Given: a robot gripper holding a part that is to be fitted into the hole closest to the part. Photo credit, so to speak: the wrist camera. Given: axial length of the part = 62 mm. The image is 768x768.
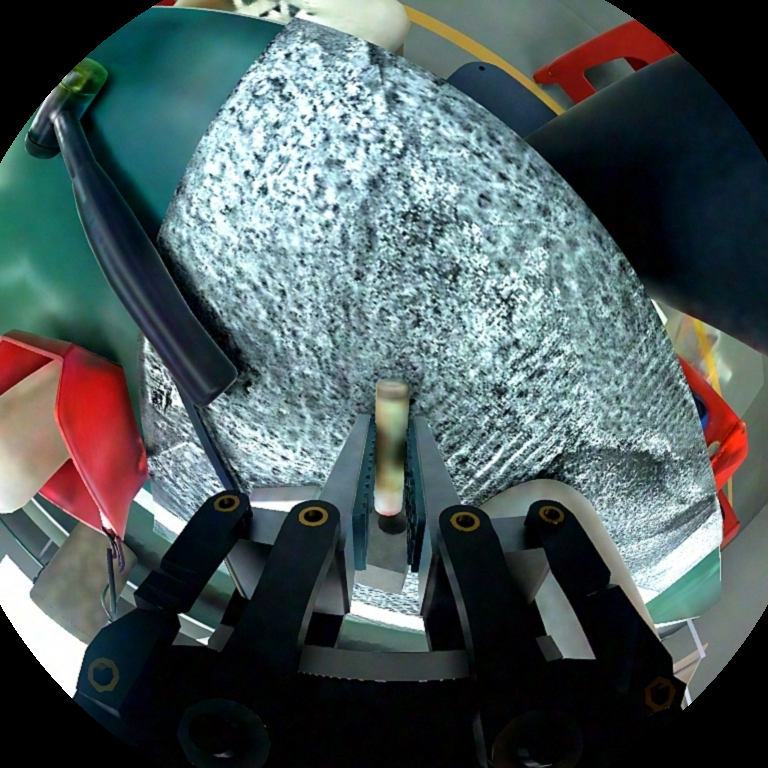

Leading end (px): [388, 508]
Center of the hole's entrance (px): [393, 522]
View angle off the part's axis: 48 deg
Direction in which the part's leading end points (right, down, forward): [-0.02, 0.95, 0.32]
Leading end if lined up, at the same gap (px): [393, 519]
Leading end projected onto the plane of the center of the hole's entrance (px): [388, 510]

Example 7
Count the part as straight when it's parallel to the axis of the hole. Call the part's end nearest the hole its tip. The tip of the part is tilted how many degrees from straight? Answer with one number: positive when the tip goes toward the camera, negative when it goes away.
+8°

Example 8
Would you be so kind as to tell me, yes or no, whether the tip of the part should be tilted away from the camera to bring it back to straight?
Yes

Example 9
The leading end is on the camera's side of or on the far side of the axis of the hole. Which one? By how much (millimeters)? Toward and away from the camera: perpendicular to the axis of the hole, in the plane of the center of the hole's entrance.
6.7 mm to the far side

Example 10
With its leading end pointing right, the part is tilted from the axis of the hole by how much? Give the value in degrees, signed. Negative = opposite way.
0
